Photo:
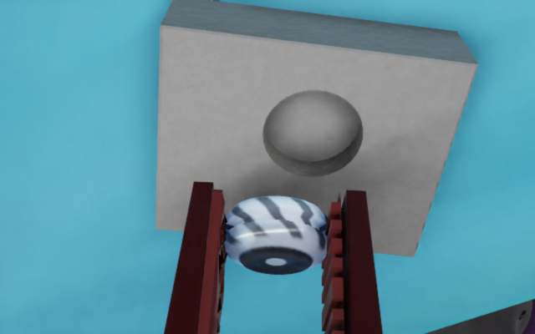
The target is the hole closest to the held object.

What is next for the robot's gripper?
Swing the held object's back end 2° right and 27° closer to the camera, pivoting on its leading end. Shift the held object 8.4 mm right and 8.0 mm closer to the camera. Then guide it straight in.
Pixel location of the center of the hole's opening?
[312, 135]
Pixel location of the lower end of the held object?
[277, 210]
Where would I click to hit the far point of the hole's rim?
[312, 177]
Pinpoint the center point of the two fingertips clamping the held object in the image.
[277, 215]
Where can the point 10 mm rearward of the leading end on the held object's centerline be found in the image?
[276, 253]
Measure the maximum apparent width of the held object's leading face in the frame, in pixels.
91
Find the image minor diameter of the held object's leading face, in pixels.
40
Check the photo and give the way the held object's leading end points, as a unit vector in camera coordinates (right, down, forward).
[0.04, -0.86, 0.50]
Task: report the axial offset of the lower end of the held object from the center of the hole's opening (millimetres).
18.9
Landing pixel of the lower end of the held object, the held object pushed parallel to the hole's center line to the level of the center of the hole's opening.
[278, 164]
